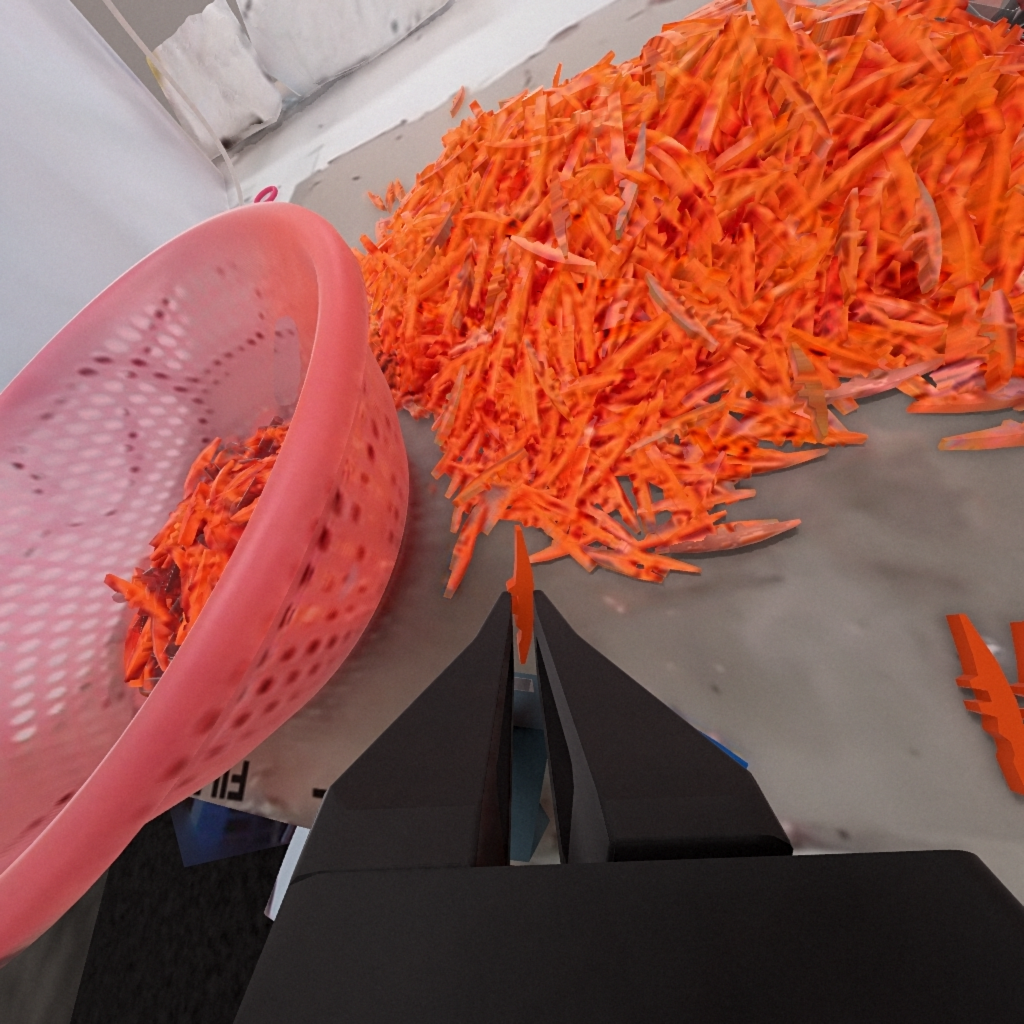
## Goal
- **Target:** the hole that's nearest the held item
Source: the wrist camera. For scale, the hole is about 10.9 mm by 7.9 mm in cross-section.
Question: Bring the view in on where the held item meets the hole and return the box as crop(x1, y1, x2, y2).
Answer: crop(440, 560, 630, 750)
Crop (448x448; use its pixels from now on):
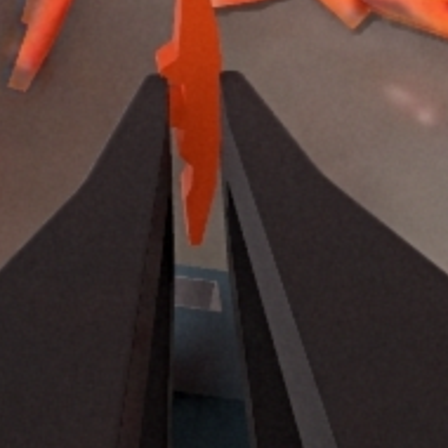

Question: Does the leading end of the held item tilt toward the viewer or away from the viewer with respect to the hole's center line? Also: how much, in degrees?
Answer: 14° away

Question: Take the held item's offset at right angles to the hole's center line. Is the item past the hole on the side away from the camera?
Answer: No

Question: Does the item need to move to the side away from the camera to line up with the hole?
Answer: Yes

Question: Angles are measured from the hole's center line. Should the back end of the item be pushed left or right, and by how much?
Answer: Right, 9°

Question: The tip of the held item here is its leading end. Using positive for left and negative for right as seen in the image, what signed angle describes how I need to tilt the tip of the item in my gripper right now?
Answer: 9°

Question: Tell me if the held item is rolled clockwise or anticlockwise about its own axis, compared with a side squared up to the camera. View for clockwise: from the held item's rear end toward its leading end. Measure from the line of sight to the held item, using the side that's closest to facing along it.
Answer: anticlockwise
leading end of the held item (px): [193, 233]
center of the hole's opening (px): [182, 291]
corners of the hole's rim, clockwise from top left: [148, 272], [214, 282], [219, 310], [148, 300]
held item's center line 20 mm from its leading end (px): [192, 112]
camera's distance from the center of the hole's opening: 14.2 cm
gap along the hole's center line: 12.9 mm
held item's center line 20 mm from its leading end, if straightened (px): [215, 101]
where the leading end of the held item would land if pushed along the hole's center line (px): [179, 316]
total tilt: 16°
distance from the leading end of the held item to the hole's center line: 7.2 mm
